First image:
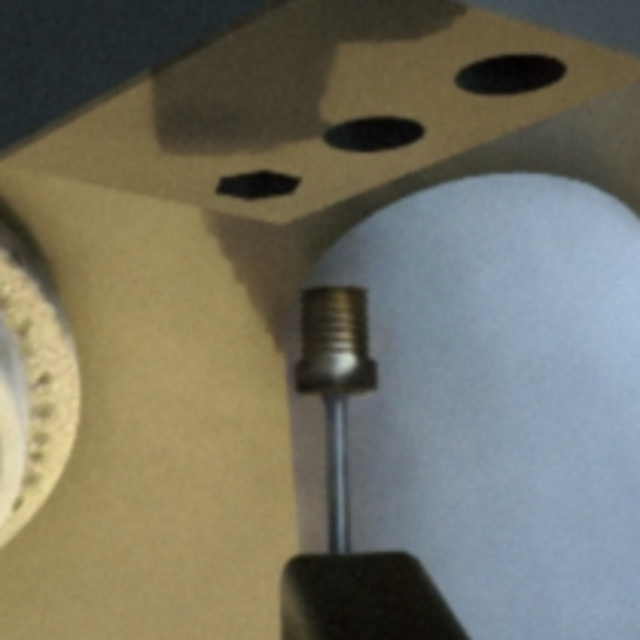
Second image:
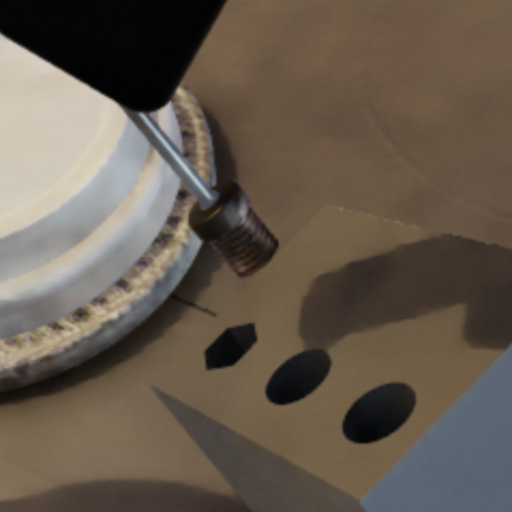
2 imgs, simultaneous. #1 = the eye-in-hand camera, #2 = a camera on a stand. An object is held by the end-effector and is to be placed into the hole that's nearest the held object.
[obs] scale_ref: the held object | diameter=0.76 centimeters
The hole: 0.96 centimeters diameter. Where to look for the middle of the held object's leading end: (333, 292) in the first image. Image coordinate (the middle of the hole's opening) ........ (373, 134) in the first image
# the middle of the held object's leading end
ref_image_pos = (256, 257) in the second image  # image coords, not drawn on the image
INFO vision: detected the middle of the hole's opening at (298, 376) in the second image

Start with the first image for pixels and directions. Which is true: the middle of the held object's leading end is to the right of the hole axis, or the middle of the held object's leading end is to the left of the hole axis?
left
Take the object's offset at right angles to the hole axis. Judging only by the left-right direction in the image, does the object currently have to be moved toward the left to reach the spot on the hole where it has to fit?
No
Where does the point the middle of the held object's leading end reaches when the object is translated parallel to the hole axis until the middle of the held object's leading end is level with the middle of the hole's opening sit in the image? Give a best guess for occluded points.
(326, 129)
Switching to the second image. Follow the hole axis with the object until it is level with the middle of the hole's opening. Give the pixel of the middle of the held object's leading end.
(318, 347)
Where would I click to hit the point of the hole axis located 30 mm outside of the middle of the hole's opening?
(172, 201)
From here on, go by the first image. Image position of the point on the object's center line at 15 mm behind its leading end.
(337, 453)
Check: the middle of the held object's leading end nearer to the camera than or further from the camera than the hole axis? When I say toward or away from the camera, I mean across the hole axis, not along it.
nearer
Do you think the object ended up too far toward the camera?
Yes
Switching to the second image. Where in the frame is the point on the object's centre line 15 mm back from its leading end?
(182, 167)
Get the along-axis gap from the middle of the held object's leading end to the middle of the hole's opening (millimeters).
16.0
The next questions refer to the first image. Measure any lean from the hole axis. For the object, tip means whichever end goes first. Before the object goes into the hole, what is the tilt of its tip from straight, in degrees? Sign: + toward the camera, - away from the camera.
+6°
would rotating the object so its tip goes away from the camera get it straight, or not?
yes
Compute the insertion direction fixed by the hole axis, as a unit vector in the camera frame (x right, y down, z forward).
[0.00, -0.97, 0.23]
